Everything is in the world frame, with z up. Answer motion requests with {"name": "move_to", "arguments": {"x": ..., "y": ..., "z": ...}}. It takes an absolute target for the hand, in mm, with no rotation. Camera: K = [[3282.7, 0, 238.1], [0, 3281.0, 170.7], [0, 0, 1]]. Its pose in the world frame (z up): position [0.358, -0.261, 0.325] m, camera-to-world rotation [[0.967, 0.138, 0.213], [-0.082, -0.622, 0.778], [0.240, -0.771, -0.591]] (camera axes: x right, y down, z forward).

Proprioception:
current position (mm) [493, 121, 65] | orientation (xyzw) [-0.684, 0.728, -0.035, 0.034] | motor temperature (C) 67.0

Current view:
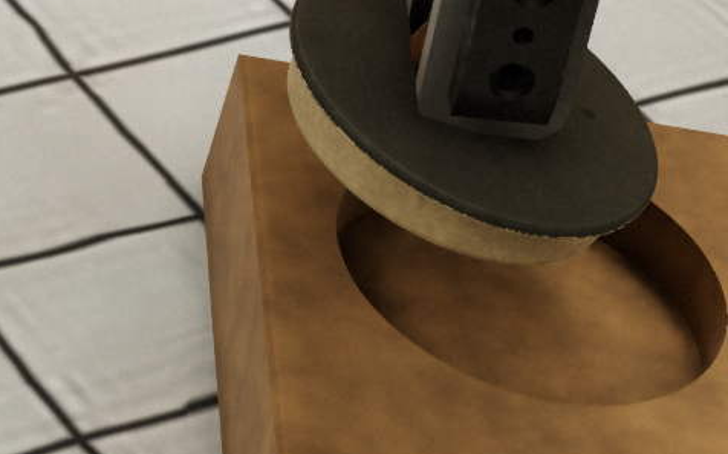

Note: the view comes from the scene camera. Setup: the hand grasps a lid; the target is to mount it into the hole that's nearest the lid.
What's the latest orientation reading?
[-0.684, 0.728, -0.035, 0.034]

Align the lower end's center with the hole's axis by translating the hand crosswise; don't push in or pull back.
{"name": "move_to", "arguments": {"x": 510, "y": 112, "z": 65}}
